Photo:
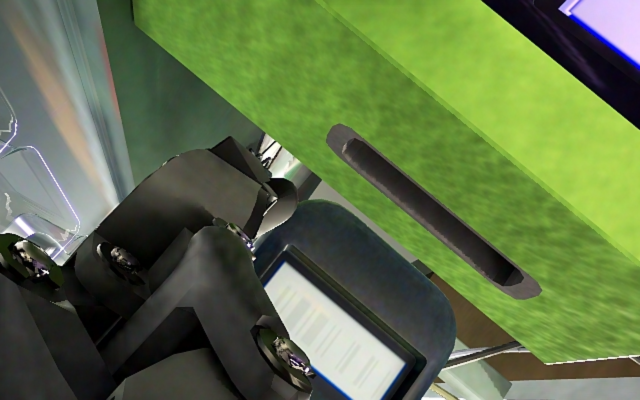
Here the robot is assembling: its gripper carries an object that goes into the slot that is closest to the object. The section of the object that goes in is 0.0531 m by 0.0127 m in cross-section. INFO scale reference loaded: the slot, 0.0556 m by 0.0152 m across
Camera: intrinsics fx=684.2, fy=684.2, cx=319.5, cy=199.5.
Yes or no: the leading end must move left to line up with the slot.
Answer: No
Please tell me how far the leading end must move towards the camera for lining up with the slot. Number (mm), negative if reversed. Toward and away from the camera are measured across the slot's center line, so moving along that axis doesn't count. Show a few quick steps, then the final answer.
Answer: Leading end at (391, 249), slot at (430, 214)
Gap along the axis ≈ 14.7 mm
Pushed straight in, it lands at (424, 205)
Its miss has a component of 3.0 px towards the camera
Scale that way ≈ 1.68 px/mm
Offset = 3.0 / 1.68 = 1.8 mm
Answer: -1.8
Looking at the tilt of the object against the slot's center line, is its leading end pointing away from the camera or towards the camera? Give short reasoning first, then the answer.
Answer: If it were straight, the object would be seen about 70° from end-on
It's seen about 75° from end-on
Its tail end leans 75 - 70 = 5° away from the camera, so its leading end points towards the camera
Answer: Towards
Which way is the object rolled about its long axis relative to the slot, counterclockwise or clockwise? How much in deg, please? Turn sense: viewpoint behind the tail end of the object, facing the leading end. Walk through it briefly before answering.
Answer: Across its leading end, its midline runs from (330, 197) to (449, 300)
Matched to the slot, that would run from (328, 199) to (453, 300)
So it's rolled about 8° clockwise
Answer: Clockwise, 8 degrees
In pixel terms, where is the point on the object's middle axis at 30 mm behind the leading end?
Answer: (315, 349)
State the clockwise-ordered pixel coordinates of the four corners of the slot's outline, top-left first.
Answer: (352, 133), (530, 279), (501, 289), (338, 154)
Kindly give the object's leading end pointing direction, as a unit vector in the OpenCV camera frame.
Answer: [0.61, -0.75, 0.26]
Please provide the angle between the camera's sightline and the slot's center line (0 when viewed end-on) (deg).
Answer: 65 degrees
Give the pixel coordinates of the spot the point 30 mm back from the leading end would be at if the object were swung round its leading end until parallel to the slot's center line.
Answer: (316, 347)
